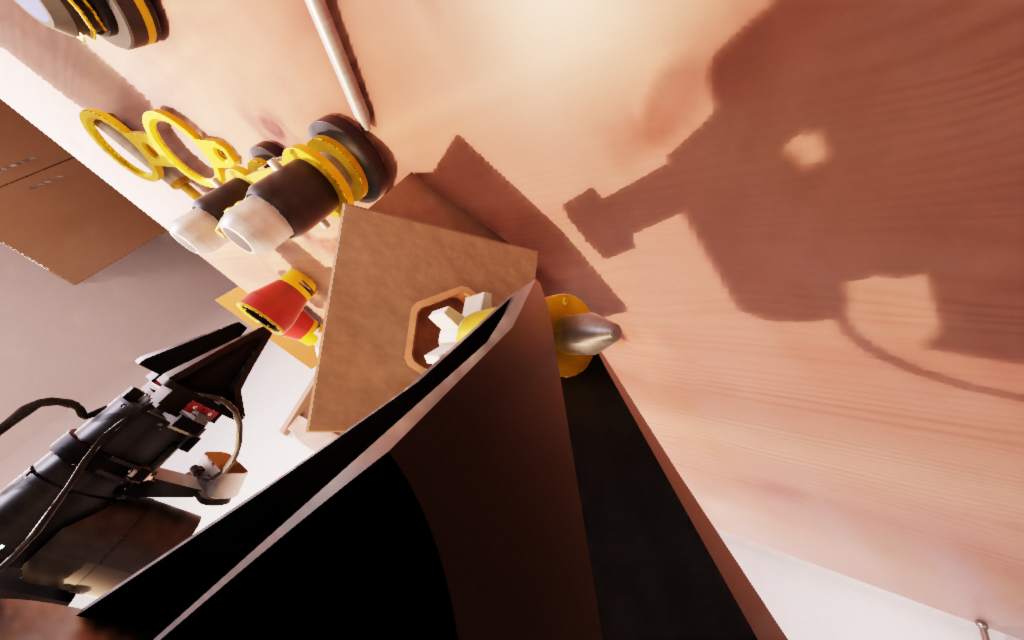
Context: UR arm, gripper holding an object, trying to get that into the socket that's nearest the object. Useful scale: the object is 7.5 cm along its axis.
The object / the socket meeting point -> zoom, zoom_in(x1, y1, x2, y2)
zoom_in(340, 220, 640, 520)
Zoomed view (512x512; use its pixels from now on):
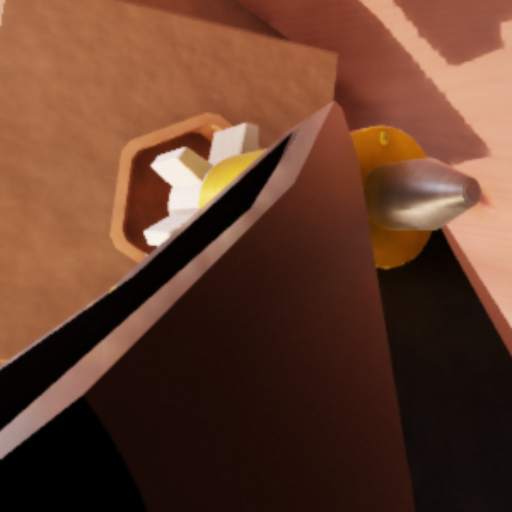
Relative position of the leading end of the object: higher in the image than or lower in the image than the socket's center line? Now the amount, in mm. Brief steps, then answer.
Leading end at [211, 206], socket at [201, 202]
Gap along the axis ≈ 10.7 mm
Pushed straight in, it lands at [200, 205]
Its miss has a component of 2.6 px down in the image
Scale that way ≈ 3.98 px/mm
Offset = 2.6 / 3.98 = 0.7 mm
Answer: Lower, 0.7 mm
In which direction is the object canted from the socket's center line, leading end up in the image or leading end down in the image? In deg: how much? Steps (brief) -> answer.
Leading end at [211, 206]
50 mm back along its center line: [339, 199]
If it were straight, that would be at [297, 214]
The difference has a component of 14.5 px up in the image
At about 6.67 px/mm, that's 14.5 / 6.67 = 2.2 mm
Its tail end leans asin(2.2 / 50) = 3° that way, so its leading end points down in the image
Answer: Down, 3°
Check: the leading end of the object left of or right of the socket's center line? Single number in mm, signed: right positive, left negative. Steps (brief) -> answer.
Leading end at [211, 206], socket at [201, 202]
Gap along the axis ≈ 10.7 mm
Pushed straight in, it lands at [200, 205]
Its miss has a component of 1.3 px left
Scale that way ≈ 3.92 px/mm
Offset = 1.3 / 3.92 = 0.3 mm
Answer: -0.3
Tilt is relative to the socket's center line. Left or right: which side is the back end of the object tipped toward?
Right
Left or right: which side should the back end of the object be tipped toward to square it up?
Left
